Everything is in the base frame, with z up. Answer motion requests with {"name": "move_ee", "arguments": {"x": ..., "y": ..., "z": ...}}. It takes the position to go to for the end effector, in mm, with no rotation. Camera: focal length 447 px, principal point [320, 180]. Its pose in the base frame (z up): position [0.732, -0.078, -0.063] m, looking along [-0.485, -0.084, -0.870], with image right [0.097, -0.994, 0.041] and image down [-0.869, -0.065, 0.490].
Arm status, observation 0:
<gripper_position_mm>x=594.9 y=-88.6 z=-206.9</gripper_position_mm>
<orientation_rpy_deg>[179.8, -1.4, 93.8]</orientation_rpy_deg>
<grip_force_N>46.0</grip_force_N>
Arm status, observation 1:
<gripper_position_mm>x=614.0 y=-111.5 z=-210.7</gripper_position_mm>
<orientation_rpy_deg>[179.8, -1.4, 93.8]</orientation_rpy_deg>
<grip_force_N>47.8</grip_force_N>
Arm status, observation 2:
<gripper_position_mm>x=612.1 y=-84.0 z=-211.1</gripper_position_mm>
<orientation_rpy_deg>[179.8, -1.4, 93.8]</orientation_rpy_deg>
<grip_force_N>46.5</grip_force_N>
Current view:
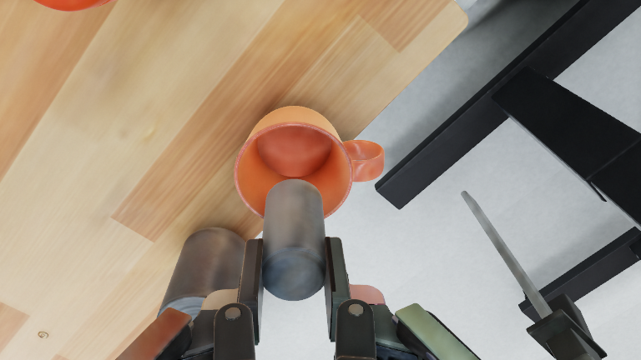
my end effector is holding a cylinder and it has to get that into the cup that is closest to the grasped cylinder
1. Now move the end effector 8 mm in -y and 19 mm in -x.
{"name": "move_ee", "arguments": {"x": 593.1, "y": -92.0, "z": -211.1}}
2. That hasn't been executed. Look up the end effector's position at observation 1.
x=614.0 y=-111.5 z=-210.7
